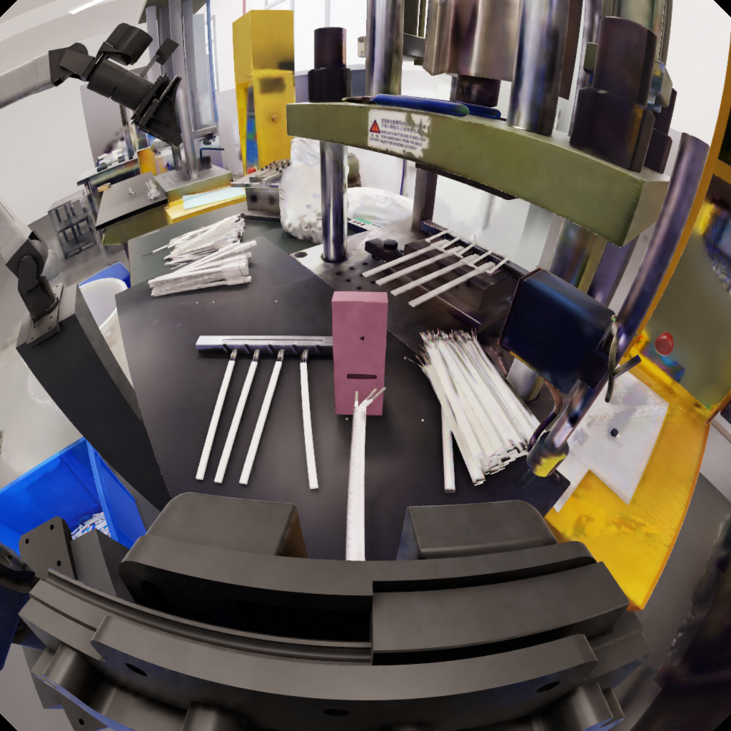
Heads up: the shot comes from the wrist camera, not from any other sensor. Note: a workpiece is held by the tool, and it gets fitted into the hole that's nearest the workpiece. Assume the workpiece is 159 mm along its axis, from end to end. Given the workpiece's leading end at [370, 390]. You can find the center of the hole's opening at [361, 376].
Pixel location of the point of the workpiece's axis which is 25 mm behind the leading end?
[371, 411]
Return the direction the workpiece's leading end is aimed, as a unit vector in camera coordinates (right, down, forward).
[0.00, -0.52, 0.85]
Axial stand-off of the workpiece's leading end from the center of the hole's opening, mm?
31 mm
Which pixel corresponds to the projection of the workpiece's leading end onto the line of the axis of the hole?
[360, 398]
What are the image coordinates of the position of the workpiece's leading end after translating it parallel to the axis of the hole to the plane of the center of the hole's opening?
[370, 368]
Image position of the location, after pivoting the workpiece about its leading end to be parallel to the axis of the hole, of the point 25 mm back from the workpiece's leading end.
[370, 410]
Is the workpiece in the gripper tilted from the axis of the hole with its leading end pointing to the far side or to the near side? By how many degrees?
0.0°
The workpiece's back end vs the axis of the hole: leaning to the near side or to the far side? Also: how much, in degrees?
0.0°
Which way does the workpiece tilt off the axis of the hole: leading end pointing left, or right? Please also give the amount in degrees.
left, 0.7°
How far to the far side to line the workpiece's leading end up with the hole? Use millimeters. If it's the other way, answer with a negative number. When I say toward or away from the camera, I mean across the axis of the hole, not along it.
8
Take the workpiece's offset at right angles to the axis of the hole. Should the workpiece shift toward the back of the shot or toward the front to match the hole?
Toward the back
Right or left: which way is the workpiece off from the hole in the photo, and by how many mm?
Right, 7 mm
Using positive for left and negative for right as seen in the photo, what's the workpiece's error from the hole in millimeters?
-7 mm
